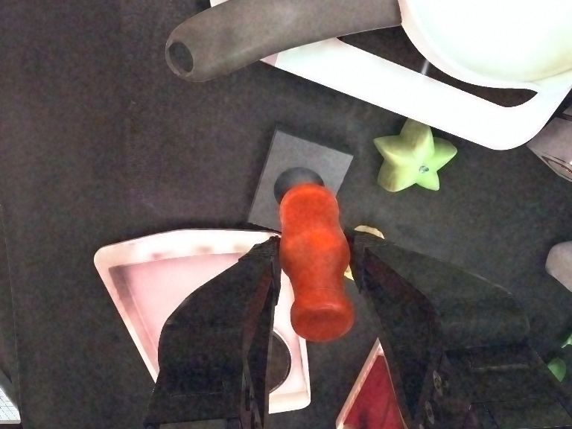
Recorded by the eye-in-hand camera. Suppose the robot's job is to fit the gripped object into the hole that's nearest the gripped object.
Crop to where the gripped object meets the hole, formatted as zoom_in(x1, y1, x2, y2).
zoom_in(190, 130, 450, 390)
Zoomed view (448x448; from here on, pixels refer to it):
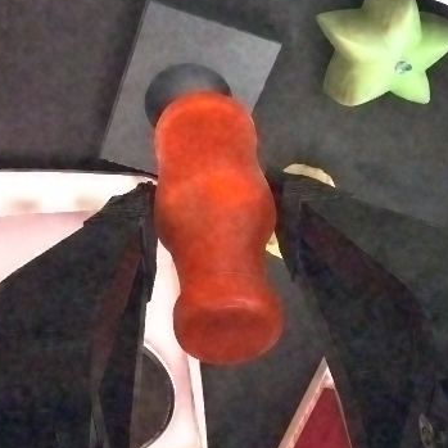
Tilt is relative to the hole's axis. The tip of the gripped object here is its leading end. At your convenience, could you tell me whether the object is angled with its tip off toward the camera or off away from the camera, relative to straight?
Toward
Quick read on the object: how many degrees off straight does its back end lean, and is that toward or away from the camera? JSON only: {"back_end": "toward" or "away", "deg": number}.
{"back_end": "away", "deg": 4}
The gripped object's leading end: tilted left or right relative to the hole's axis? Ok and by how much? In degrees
1 degree left
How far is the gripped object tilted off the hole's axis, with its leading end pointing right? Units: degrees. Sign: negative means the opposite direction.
-1
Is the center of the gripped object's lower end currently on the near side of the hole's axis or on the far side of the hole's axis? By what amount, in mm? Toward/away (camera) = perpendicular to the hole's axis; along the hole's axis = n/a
3.6 mm to the near side
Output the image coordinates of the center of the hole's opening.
(188, 104)
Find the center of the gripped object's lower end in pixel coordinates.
(204, 132)
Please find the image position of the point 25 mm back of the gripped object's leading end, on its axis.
(210, 180)
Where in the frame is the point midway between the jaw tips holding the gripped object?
(209, 183)
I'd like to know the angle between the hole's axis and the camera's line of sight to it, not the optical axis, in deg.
24
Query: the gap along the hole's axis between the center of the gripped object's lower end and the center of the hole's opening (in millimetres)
29.8
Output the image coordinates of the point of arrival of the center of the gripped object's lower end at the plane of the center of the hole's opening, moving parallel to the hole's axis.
(200, 93)
